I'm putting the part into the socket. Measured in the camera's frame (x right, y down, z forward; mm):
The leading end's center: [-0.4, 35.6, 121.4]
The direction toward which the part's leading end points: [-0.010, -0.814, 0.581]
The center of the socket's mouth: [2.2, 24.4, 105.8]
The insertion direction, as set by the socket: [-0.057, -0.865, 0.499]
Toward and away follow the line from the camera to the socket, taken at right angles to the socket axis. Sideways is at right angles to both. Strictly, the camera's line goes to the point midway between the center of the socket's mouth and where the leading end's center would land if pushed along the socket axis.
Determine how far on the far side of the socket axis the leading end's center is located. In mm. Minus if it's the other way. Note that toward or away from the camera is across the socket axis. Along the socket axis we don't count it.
19.1

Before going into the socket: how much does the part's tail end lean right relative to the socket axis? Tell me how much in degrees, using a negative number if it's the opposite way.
-3

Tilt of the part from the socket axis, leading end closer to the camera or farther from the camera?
farther

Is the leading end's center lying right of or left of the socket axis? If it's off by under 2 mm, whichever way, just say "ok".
left
